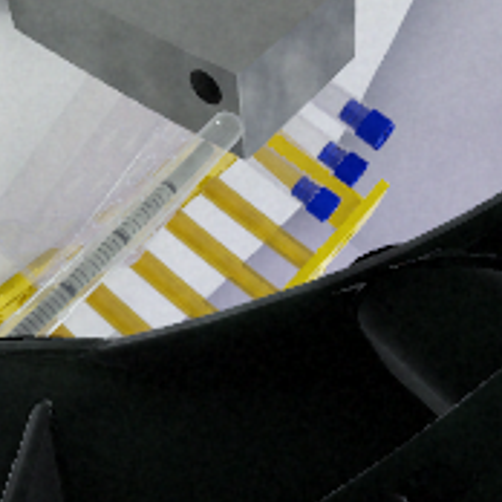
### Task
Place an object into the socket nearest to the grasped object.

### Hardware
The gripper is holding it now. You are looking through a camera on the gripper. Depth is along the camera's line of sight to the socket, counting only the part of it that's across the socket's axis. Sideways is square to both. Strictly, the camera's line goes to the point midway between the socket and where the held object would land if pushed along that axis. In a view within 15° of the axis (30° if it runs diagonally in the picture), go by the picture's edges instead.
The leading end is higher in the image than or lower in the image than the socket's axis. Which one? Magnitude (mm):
lower, 8.1 mm

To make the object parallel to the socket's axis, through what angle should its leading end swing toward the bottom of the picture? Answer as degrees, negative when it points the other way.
5

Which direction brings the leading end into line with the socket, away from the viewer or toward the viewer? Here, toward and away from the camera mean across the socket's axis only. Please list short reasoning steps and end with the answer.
Leading end at [233, 119], socket at [205, 87]
Gap along the axis ≈ 4.6 mm
Pushed straight in, it lands at [249, 106]
Its miss has a component of 21.2 px toward the viewer
Scale that way ≈ 2.86 px/mm
Offset = 21.2 / 2.86 = 7.4 mm
Answer: away
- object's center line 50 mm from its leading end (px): [44, 312]
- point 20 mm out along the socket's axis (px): [133, 144]
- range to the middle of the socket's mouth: 15.0 cm
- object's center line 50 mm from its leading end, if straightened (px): [24, 292]
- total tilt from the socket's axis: 5 deg
